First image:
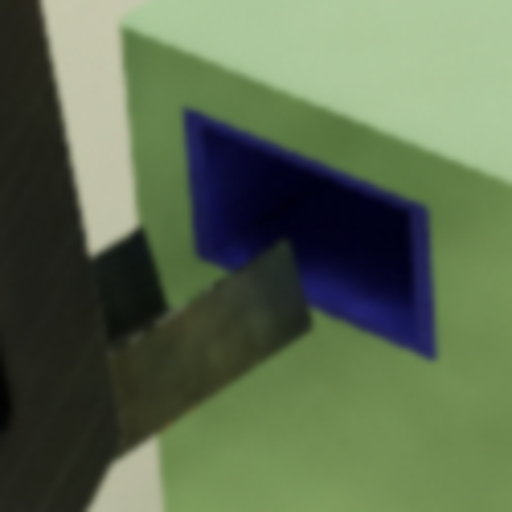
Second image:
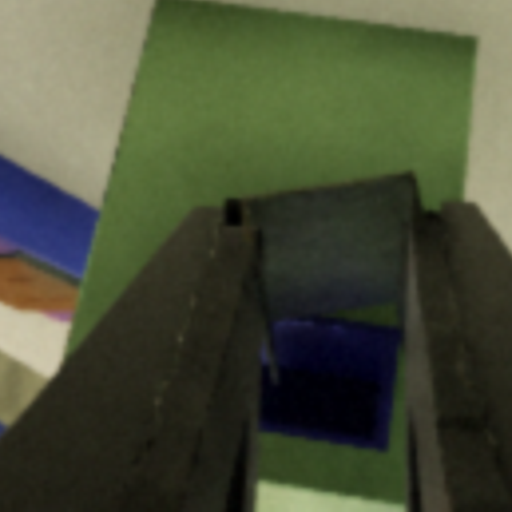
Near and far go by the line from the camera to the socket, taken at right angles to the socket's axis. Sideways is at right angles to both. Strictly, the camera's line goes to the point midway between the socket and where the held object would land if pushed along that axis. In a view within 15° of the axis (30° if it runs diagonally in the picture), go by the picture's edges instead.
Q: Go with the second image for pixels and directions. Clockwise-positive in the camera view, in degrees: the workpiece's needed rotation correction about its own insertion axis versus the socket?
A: 17°
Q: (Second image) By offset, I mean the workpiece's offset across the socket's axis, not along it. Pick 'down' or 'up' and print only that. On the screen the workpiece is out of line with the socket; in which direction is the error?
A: up
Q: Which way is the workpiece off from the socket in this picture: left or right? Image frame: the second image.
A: right
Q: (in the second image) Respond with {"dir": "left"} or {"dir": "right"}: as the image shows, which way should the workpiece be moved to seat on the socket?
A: {"dir": "left"}
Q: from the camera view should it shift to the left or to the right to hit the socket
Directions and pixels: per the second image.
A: to the left
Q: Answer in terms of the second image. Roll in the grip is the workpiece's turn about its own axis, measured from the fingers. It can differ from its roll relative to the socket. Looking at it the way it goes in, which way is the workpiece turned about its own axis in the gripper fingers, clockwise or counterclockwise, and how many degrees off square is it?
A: 10° counterclockwise
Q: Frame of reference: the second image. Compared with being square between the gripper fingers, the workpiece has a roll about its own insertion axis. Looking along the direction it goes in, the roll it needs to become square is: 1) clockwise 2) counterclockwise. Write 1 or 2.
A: 1
